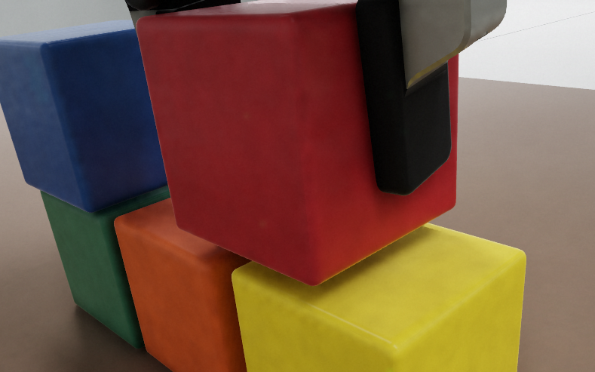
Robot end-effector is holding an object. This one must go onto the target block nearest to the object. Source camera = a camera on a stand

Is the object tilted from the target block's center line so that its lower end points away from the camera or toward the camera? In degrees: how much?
0°
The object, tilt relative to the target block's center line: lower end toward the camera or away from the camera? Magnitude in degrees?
0°
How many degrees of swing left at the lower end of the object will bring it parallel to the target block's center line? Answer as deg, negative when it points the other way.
0
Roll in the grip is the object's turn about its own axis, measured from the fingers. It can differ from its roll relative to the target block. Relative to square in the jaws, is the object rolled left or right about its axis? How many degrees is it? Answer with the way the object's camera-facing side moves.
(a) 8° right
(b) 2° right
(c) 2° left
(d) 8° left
d
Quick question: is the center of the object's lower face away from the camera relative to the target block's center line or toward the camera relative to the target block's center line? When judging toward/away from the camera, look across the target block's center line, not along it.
away
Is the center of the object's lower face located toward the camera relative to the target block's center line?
no
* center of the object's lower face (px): [315, 219]
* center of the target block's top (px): [376, 259]
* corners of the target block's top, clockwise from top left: [227, 269], [366, 202], [529, 248], [392, 350]
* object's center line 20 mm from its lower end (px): [307, 140]
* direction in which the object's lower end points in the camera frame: [0.09, 0.90, 0.43]
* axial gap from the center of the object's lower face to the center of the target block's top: 6.2 mm
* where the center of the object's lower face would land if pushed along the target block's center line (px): [317, 242]
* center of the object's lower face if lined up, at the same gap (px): [375, 235]
